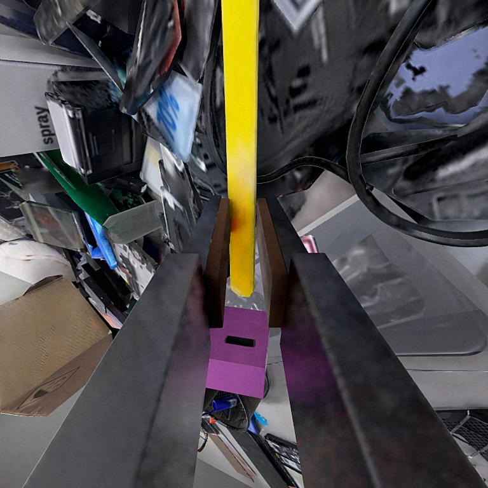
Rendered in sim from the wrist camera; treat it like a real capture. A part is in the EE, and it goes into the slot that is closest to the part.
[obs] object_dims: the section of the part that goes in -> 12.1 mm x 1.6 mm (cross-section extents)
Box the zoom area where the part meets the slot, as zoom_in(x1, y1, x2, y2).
zoom_in(170, 200, 340, 370)
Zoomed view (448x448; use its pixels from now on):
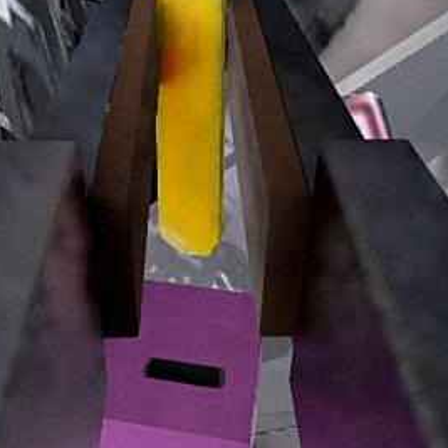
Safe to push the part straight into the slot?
No. Twist the part 15 degrees counterclockwise, as seen from its back end. Move the part 0.16 cm left and 0.37 cm toward the camera. Then guide it straight in.
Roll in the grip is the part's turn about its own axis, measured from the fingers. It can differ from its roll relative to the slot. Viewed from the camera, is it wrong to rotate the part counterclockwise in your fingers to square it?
No
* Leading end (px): (188, 254)
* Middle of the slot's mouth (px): (184, 372)
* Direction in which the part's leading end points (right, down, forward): [0.01, 0.86, 0.51]
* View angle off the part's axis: 46 degrees
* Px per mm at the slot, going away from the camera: 4.5
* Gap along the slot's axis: 2.86 cm
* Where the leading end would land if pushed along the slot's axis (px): (191, 356)
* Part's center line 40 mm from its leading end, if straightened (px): (181, 50)
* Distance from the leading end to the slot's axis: 0.41 cm
